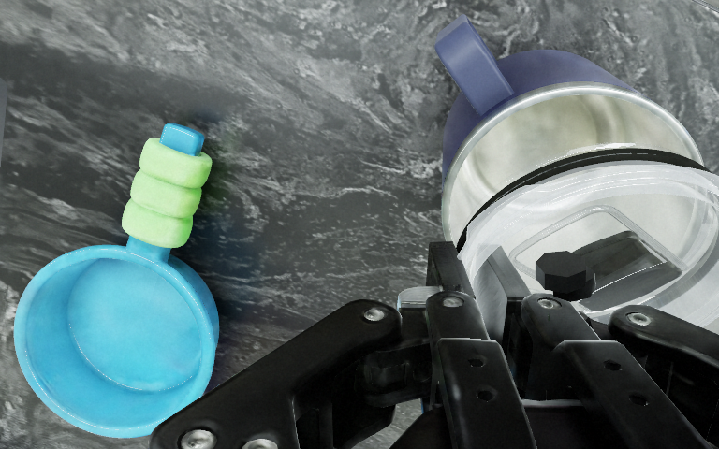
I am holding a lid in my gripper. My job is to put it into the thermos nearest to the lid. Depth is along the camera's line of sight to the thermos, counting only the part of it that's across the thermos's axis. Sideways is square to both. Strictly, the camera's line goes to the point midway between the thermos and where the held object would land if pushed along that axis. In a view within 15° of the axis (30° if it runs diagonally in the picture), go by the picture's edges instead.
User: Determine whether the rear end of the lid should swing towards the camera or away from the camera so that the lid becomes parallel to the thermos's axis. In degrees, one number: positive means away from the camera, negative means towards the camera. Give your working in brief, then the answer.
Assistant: If it were straight, the lid would be seen about 29° from end-on
It's seen about 50° from end-on
Its rear end leans 50 - 29 = 21° away from the camera, so its leading end points towards the camera
=> -21
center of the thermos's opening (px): (568, 213)
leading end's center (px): (579, 238)
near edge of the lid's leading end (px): (535, 157)
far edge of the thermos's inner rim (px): (613, 304)
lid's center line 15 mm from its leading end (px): (593, 273)
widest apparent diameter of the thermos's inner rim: 252 px
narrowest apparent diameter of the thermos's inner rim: 213 px
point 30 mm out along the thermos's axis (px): (588, 253)
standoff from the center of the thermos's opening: 18.5 mm
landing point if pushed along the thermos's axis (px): (568, 215)
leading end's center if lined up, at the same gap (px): (580, 236)
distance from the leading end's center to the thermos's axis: 0.6 mm
